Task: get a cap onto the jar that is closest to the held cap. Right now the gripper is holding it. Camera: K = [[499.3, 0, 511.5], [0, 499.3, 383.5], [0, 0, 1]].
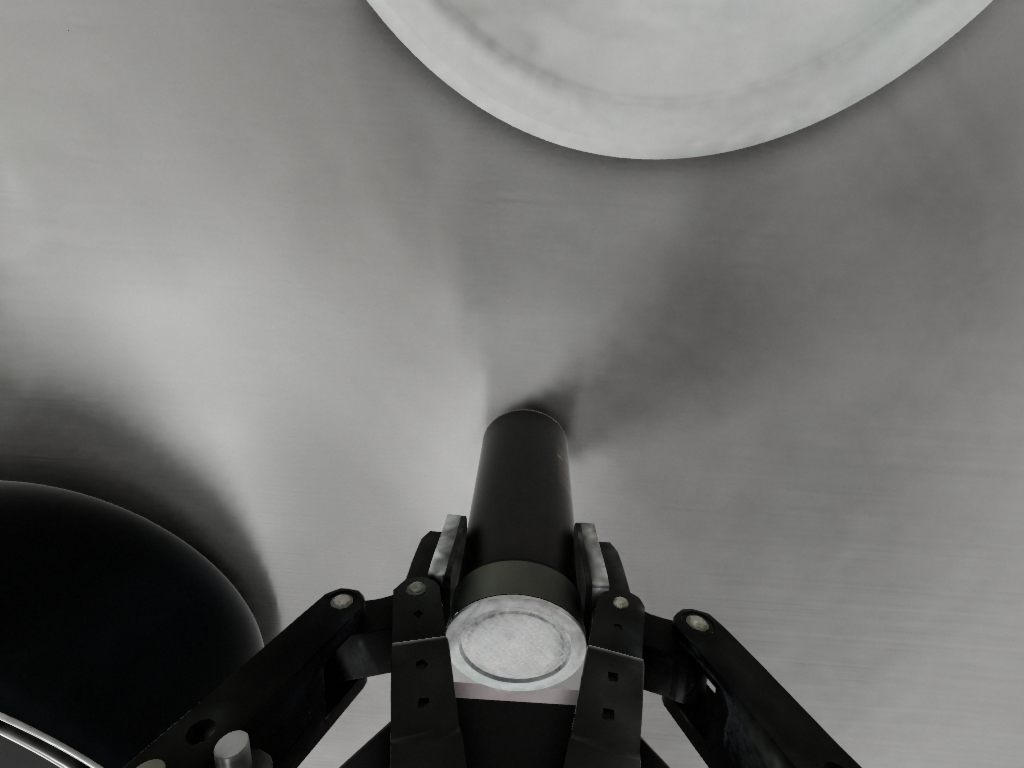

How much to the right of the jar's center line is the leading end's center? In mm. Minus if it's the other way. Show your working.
Leading end at (516, 609), jar at (518, 604)
Gap along the axis ≈ 4.5 mm
Pushed straight on, it lands at (517, 596)
Its miss has a component of 1.1 px to the left
Scale that way ≈ 3.17 px/mm
Offset = 1.1 / 3.17 = 0.3 mm
Final answer: -0.3

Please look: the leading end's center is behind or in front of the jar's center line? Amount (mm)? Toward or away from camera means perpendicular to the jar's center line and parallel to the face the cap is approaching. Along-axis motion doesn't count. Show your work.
Leading end at (516, 609), jar at (518, 604)
Gap along the axis ≈ 4.5 mm
Pushed straight on, it lands at (517, 596)
Its miss has a component of 7.6 px toward the viewer
Scale that way ≈ 2.18 px/mm
Offset = 7.6 / 2.18 = 3.5 mm
Final answer: In front, 3.5 mm

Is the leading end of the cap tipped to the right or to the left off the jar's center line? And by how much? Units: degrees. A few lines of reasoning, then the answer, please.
Leading end at (516, 609)
10 mm back along its center line: (515, 638)
If it were straight, that would be at (515, 638)
The difference has a component of 0.0 px to the right
At about 3.48 px/mm, that's 0.0 / 3.48 = 0.0 mm
Its tail end leans asin(0.0 / 10) = 0° that way
Final answer: 0 degrees
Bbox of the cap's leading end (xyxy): [451, 560, 582, 651]
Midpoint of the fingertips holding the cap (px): (519, 537)
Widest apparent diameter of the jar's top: 128 px
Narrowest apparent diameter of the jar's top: 87 px
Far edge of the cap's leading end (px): (514, 651)
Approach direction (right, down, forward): [0.05, -0.46, 0.89]
